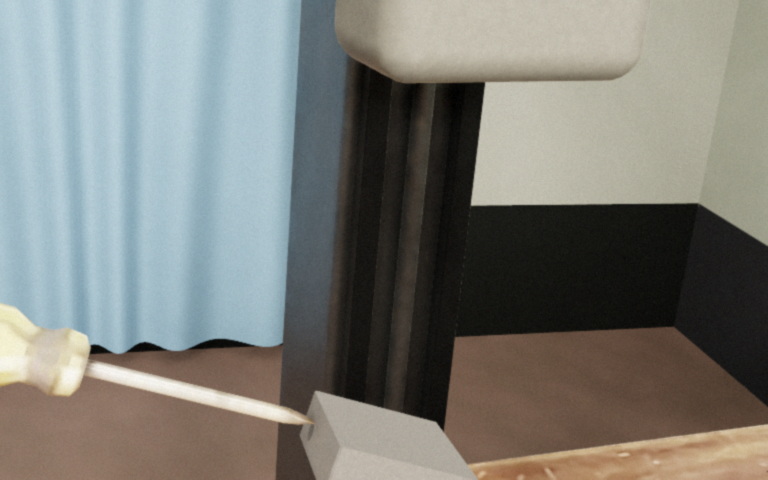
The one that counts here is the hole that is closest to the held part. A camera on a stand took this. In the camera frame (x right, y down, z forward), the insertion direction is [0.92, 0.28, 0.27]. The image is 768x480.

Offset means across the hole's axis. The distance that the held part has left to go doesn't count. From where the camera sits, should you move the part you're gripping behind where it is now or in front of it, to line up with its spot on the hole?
Behind
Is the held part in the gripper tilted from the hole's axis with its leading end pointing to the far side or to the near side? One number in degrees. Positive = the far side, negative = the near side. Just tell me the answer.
0
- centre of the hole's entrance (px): [310, 432]
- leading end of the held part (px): [313, 422]
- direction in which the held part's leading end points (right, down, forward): [0.93, 0.27, 0.26]
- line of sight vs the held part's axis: 76°
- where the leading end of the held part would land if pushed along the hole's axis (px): [316, 422]
